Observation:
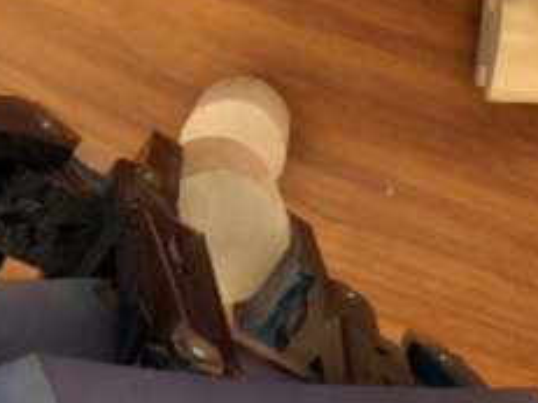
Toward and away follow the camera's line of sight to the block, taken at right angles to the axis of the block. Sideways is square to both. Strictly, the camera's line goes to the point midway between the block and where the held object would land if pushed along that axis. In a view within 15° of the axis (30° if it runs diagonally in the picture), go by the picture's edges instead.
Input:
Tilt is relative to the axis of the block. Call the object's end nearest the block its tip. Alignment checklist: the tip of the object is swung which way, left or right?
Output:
left

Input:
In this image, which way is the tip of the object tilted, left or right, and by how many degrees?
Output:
Left, 7 degrees

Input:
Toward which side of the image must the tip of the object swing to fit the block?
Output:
Right

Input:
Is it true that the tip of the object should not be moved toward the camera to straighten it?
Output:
No

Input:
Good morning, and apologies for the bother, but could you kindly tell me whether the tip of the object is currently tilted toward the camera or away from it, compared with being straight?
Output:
Away

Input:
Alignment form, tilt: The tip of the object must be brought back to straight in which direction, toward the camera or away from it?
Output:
The tip must be brought back 6° toward the camera.
